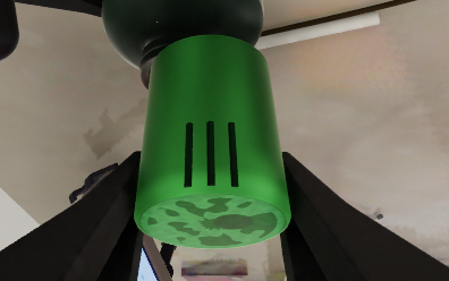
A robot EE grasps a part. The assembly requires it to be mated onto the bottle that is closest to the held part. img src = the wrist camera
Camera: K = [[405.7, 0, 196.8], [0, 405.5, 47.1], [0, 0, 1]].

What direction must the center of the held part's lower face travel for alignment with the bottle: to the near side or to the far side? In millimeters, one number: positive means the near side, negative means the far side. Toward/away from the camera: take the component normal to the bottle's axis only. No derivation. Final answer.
-8
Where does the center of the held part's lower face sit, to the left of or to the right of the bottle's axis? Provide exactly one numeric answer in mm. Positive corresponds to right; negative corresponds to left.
10
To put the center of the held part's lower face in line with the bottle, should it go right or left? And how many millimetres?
left, 10 mm
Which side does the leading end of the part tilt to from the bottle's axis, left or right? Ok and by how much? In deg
left, 1 degree
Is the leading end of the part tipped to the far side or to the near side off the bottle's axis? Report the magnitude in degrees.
far side, 1 degree
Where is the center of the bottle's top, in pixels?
(178, 80)
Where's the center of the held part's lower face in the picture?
(209, 75)
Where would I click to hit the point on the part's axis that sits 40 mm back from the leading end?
(211, 203)
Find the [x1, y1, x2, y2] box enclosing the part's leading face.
[150, 33, 269, 109]
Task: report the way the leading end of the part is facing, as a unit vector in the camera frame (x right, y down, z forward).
[0.01, -0.72, 0.69]
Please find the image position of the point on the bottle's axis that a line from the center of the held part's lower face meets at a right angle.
(177, 89)
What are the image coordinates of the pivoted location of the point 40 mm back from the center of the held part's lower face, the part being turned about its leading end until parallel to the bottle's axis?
(209, 203)
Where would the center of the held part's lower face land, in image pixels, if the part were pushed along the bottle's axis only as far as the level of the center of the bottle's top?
(209, 66)
